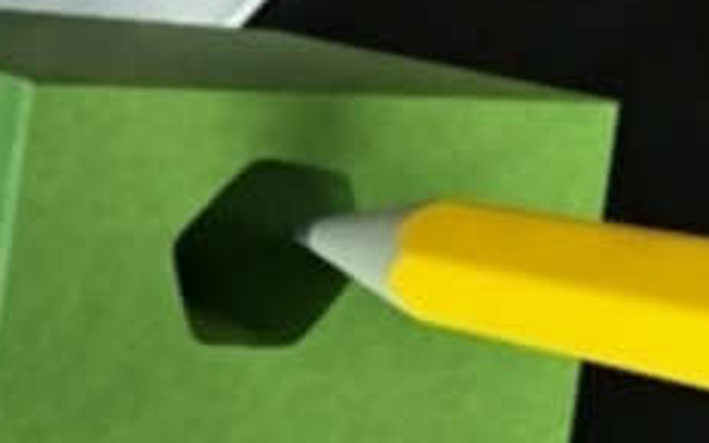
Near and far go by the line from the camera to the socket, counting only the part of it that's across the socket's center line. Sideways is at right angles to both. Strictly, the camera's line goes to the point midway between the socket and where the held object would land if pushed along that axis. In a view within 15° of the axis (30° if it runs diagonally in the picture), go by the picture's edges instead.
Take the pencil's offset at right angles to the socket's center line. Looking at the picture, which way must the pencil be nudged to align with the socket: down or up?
Down

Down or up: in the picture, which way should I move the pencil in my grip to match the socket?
down

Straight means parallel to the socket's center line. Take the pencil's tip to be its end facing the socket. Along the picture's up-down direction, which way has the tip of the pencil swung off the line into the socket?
Downward

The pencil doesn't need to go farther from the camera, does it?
Yes, it does.

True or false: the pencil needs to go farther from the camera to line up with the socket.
True

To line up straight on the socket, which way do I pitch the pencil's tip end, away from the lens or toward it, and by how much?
Toward the lens, 4°
